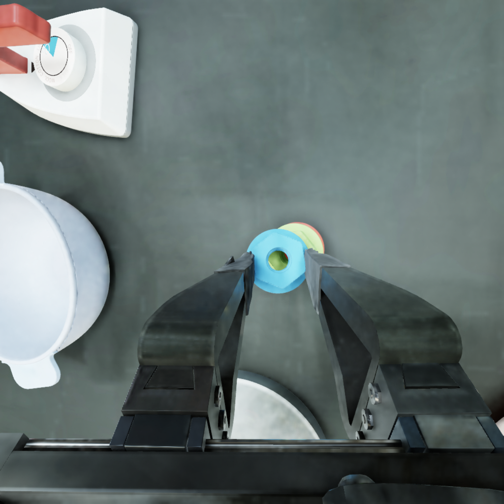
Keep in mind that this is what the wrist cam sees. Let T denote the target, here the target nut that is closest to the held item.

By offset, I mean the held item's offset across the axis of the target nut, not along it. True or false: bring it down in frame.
False
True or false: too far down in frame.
True
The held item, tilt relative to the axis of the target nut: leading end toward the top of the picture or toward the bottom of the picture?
Down
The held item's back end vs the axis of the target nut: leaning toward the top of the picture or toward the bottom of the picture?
Up
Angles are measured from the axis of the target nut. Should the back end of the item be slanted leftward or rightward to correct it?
It should be slanted leftward.
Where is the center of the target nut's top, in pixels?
[290, 254]
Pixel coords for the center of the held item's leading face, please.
[277, 261]
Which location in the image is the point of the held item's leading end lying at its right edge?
[309, 262]
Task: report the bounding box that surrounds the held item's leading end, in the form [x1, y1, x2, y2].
[245, 229, 309, 293]
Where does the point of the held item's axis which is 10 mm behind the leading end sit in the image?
[278, 260]
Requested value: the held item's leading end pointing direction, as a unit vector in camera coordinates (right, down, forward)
[0.04, 0.06, 1.00]
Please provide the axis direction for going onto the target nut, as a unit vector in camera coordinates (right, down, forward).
[0.30, -0.10, 0.95]
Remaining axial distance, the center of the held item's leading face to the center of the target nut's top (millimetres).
Can't tell exactly when looking along the axis: probably 7 to 24 mm. A look from the side would settle it.
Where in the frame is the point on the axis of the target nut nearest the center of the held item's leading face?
[287, 256]
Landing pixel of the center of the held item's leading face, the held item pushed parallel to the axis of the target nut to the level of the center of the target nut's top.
[281, 258]
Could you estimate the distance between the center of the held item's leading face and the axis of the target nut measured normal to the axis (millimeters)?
6 mm
